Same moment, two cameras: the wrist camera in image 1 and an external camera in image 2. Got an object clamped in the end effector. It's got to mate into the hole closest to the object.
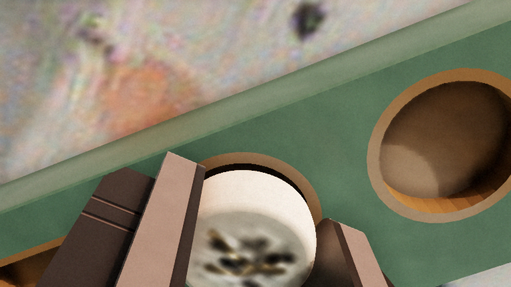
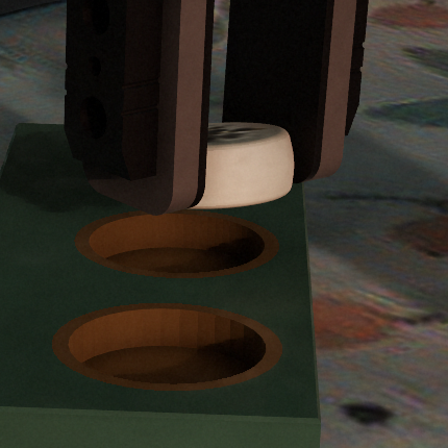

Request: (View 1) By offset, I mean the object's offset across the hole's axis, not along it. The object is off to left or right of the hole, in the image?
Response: Right
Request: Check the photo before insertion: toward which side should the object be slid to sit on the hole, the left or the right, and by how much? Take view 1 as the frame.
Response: The left, 1 mm
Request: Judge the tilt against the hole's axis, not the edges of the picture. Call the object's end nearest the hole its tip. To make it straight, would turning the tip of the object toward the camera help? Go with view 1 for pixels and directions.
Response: No
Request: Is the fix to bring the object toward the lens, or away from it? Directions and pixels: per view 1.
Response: Away from the lens, 7 mm.
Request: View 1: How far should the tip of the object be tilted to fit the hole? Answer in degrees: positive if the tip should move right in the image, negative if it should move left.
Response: -5.1°
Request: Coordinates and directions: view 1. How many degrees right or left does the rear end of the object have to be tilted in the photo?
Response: 5.1° right.
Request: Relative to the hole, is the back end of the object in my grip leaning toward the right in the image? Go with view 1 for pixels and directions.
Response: No
